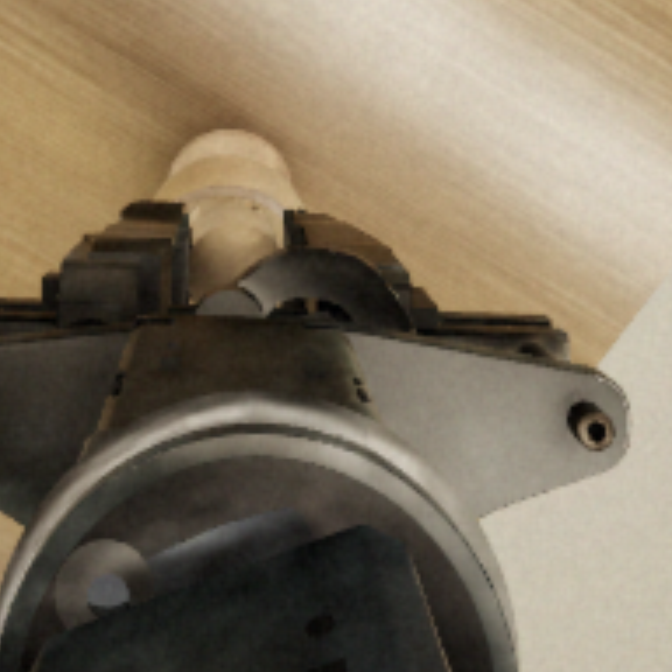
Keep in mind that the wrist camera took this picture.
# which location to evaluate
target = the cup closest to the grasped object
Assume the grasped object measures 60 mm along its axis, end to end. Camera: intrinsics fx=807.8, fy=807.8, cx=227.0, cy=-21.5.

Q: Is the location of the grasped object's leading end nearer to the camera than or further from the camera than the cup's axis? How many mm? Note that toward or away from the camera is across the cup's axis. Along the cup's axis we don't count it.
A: 8.8 mm nearer
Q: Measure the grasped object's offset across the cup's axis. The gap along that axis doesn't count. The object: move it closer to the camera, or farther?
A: Farther
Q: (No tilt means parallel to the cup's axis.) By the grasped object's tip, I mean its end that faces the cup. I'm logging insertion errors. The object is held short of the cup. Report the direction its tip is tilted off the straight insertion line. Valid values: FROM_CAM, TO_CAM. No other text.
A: FROM_CAM
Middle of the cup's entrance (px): [225, 269]
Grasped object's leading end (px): [230, 252]
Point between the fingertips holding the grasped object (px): [235, 266]
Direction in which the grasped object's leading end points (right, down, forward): [-0.02, 0.24, 0.97]
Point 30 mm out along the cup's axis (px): [221, 334]
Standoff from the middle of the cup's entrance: 7.0 mm
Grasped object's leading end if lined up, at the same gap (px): [224, 283]
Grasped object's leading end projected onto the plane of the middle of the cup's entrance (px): [231, 239]
